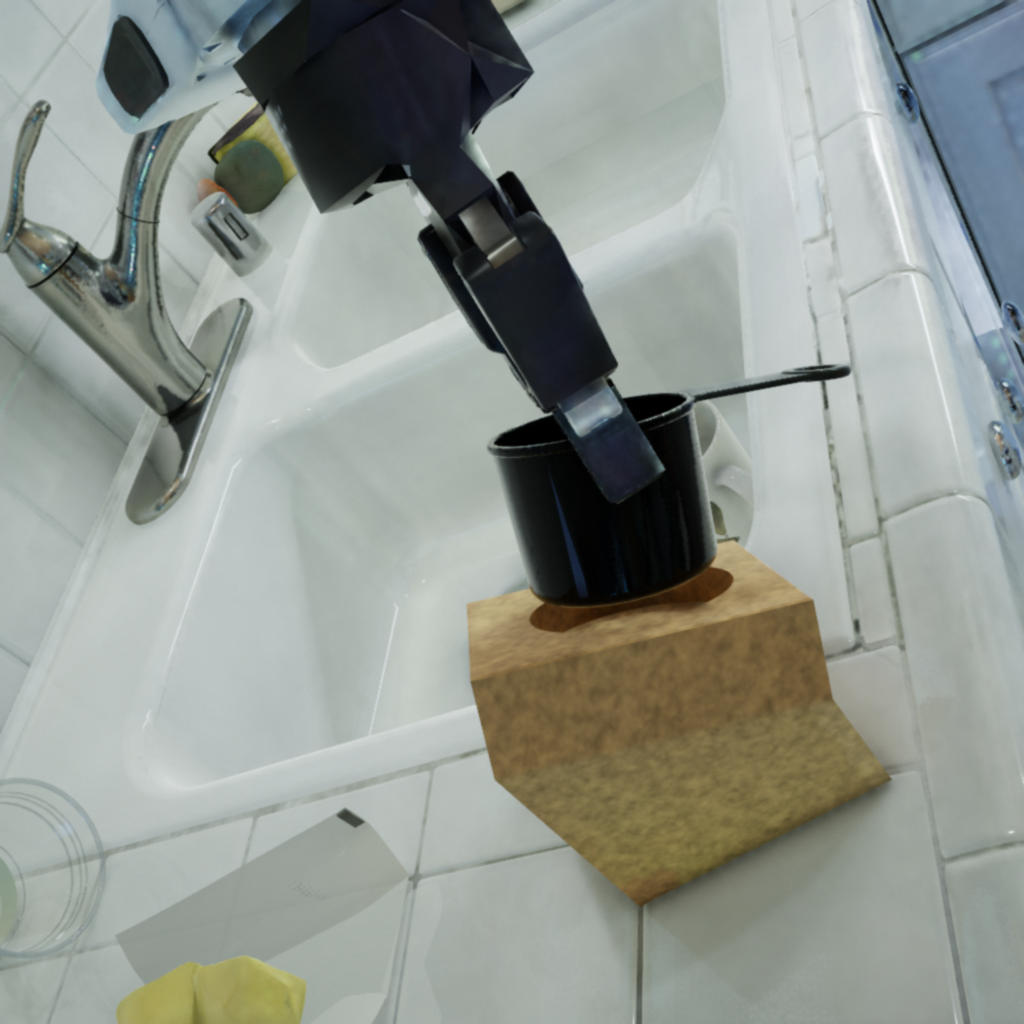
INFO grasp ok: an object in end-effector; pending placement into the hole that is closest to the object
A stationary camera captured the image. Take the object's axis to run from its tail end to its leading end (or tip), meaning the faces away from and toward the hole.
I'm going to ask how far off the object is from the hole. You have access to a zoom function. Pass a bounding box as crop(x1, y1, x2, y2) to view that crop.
crop(480, 430, 880, 830)
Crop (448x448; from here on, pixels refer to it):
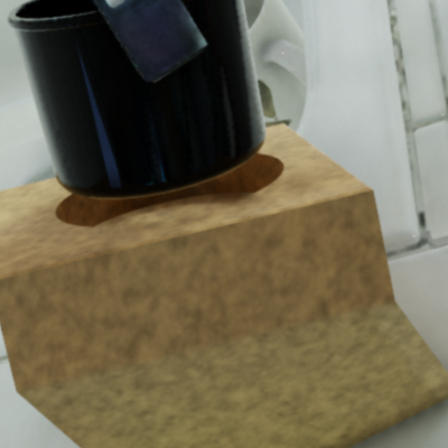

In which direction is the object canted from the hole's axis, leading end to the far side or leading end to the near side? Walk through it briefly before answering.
If it were straight, the object would be seen about 77° from end-on
It's seen about 74° from end-on
Its tail end leans 77 - 74 = 3° to the near side, so its leading end points to the far side
Final answer: far side

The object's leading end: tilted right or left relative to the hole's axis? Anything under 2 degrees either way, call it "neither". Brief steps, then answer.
Leading end at (162,165)
20 mm back along its center line: (149,107)
If it were straight, that would be at (149,107)
The difference has a component of 0.4 px left
At about 3.06 px/mm, that's 0.4 / 3.06 = 0.1 mm
Its tail end leans asin(0.1 / 20) = 0° that way
Final answer: neither
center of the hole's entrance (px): (168,187)
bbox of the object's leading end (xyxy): [64, 131, 262, 202]
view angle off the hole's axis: 76 degrees
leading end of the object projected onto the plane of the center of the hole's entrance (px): (167,188)
